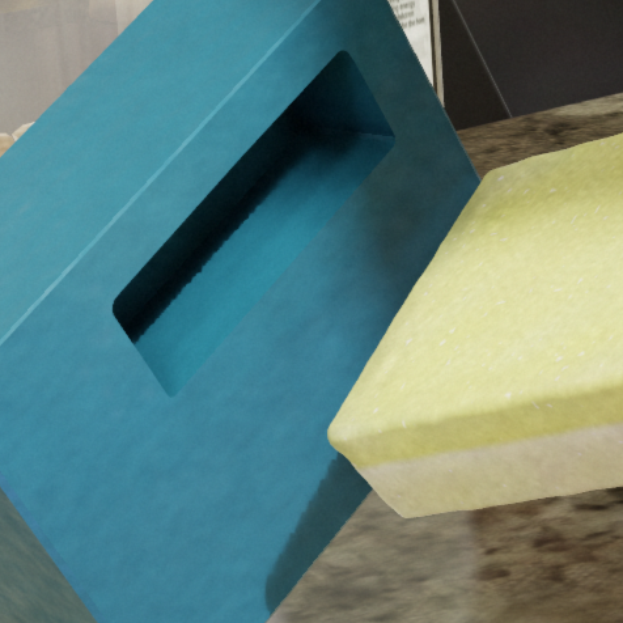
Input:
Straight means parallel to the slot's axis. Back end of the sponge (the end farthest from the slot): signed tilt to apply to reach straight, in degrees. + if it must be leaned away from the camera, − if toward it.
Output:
6°

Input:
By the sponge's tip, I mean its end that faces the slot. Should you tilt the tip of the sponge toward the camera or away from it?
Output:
toward

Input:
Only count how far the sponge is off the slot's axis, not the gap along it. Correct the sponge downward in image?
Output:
No

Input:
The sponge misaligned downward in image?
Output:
Yes

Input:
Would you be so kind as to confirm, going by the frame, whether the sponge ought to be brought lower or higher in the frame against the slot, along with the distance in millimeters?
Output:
Higher, 15 mm

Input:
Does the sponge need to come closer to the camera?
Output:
Yes.

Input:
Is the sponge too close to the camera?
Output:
No.

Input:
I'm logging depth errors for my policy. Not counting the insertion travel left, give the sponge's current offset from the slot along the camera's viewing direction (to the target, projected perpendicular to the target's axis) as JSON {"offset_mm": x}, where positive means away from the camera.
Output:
{"offset_mm": 22}

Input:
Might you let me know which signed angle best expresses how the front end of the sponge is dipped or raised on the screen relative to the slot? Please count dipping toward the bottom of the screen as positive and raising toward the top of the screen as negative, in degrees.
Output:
+17°

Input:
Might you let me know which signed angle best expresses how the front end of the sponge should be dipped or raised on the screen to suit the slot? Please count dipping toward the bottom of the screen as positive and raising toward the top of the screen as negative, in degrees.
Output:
-17°
